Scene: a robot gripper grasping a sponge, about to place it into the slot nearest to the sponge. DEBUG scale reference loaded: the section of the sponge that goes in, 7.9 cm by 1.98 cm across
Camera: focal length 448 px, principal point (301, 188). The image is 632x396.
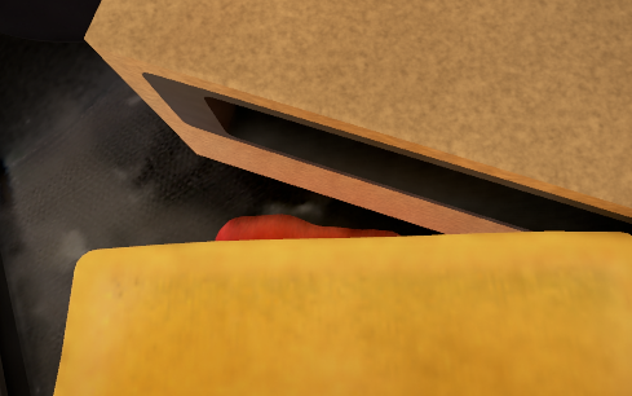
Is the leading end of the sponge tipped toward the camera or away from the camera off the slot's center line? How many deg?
11° away

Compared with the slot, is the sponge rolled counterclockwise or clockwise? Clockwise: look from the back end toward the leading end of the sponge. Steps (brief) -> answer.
Across its leading end, its midline runs from (111, 258) to (601, 244)
Matched to the slot, that would run from (101, 253) to (589, 250)
So it's rolled about 5° counterclockwise
Final answer: Counterclockwise
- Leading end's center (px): (344, 252)
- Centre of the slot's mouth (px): (441, 186)
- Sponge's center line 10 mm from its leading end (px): (346, 317)
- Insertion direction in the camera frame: [0.32, -0.93, 0.18]
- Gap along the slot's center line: 15.2 mm
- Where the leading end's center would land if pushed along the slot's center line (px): (372, 163)
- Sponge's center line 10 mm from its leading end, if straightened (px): (324, 314)
